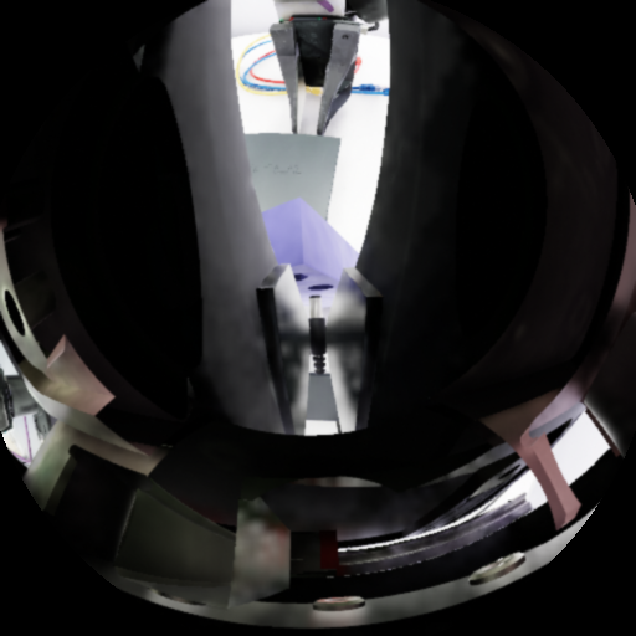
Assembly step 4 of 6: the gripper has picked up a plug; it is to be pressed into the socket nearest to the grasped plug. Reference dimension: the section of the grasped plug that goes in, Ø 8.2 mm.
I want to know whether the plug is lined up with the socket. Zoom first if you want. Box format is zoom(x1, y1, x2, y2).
zoom(240, 240, 370, 370)
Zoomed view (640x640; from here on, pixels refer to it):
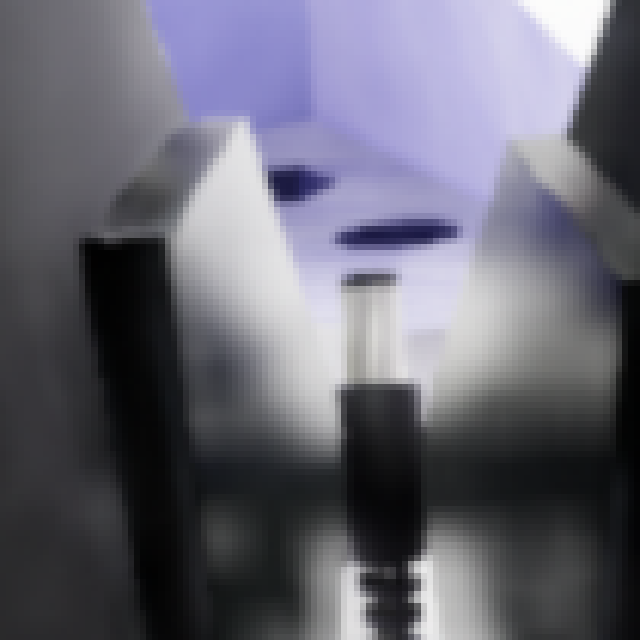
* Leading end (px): (369, 275)
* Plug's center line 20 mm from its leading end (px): (383, 489)
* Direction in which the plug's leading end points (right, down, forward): [-0.06, -1.00, -0.02]
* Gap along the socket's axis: 3.5 mm
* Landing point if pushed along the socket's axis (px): (367, 239)
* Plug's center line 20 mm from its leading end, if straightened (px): (385, 490)
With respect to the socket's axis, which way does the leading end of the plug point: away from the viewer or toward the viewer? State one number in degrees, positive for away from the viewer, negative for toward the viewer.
-6
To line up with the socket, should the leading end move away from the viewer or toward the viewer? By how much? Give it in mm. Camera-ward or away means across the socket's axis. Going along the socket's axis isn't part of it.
Can't tell exactly from this view: probably between 4.0 mm toward and 8.0 mm away. I'd look again from closer, or from another side.
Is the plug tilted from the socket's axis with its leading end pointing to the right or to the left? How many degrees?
1° right
